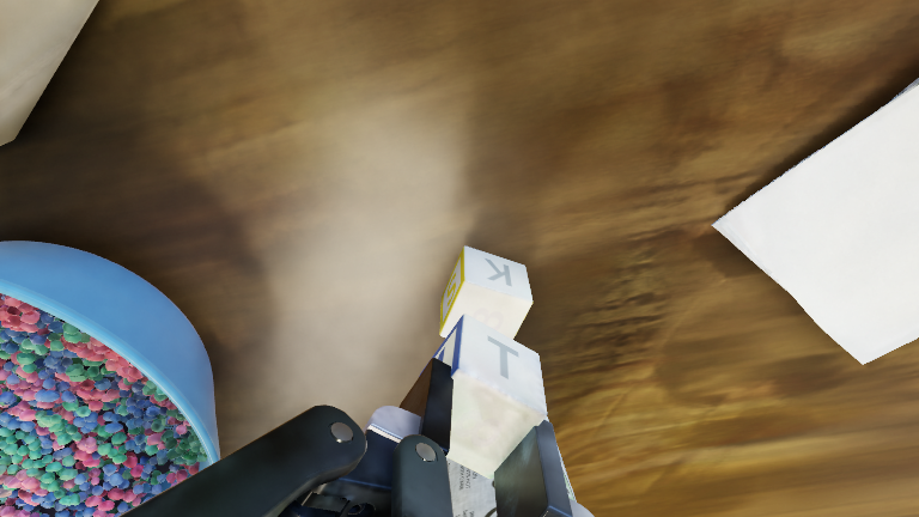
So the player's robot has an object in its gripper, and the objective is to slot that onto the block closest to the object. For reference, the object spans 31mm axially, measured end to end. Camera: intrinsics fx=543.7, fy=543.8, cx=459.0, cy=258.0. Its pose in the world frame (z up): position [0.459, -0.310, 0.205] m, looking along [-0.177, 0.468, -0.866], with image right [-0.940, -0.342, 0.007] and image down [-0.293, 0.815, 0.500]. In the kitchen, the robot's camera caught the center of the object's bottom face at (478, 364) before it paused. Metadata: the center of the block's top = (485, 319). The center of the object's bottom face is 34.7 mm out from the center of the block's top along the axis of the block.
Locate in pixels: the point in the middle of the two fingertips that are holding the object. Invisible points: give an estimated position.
(474, 413)

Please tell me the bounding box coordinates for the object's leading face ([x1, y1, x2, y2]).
[418, 310, 540, 413]

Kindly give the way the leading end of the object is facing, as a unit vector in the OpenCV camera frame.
[0.05, -0.40, 0.92]

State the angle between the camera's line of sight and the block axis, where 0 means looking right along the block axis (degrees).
37

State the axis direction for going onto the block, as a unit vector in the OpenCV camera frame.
[-0.01, -0.50, 0.87]

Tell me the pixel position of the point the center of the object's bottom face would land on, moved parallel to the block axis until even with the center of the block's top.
(475, 305)

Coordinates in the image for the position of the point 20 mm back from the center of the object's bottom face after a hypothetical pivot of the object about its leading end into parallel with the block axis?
(480, 408)

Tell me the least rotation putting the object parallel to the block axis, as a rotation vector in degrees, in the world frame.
[-5, -5, 0]

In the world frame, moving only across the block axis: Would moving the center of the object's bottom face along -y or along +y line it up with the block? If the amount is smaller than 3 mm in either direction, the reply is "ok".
+y

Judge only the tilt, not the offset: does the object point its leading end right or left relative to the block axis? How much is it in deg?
3 degrees right

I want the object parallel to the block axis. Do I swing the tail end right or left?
right

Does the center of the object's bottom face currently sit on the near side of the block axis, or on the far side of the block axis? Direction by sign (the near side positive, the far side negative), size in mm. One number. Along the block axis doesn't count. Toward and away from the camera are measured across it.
7

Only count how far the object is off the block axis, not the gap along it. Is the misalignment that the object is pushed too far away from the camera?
No

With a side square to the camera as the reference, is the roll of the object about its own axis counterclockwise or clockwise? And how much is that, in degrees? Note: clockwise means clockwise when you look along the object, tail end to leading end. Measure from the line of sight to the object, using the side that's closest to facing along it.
31 degrees clockwise

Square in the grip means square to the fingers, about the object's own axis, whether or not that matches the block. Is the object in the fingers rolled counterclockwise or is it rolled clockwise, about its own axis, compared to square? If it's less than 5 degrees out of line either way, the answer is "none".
none

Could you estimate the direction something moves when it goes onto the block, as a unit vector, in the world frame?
[0.00, 0.00, -1.00]

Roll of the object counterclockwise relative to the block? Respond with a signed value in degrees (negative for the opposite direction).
-10

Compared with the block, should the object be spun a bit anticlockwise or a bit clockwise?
anticlockwise

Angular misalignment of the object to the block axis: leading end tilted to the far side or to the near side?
far side

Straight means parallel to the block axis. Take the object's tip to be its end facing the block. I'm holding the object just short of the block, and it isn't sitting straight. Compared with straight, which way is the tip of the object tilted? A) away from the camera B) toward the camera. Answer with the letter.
A

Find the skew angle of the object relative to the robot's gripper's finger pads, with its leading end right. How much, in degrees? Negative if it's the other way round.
0

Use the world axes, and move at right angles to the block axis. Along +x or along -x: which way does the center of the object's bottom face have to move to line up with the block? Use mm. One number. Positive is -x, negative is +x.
6

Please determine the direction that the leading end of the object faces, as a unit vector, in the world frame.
[-0.09, 0.09, -0.99]

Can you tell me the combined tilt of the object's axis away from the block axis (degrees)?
7
